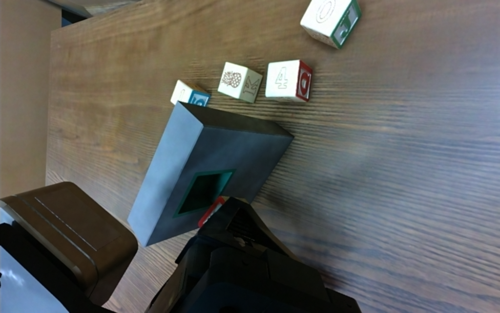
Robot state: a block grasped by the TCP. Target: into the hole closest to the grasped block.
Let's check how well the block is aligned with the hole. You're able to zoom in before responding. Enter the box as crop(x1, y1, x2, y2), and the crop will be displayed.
crop(150, 140, 260, 250)
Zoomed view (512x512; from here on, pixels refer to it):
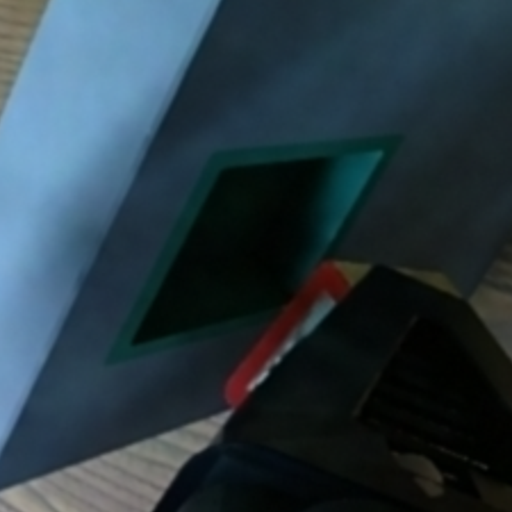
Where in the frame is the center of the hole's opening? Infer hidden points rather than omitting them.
(263, 243)
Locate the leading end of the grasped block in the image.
(335, 325)
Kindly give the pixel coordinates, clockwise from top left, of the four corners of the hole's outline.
(222, 168), (384, 150), (295, 303), (129, 346)
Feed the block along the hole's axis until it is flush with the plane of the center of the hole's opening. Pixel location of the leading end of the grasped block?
(293, 276)
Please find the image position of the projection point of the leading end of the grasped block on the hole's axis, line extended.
(307, 295)
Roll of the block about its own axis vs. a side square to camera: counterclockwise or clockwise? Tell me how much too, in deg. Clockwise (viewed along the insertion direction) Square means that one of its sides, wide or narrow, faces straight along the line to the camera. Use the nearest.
Counterclockwise, 31°
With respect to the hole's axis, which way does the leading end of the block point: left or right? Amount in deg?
Right, 6°
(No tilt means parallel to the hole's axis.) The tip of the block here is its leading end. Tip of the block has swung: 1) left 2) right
2
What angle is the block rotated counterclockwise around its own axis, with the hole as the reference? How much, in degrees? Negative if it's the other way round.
-10
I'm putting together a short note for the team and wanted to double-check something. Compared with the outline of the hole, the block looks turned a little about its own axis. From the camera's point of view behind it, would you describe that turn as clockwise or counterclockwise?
Clockwise
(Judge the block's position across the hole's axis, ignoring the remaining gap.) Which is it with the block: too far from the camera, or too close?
Too far from the camera, 16 mm.
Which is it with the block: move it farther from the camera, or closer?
Move it closer to the camera, 16 mm.
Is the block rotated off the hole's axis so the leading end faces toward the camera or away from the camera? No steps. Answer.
Away
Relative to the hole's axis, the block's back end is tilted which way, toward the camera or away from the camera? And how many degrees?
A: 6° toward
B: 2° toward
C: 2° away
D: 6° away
A
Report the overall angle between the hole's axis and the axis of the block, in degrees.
8°
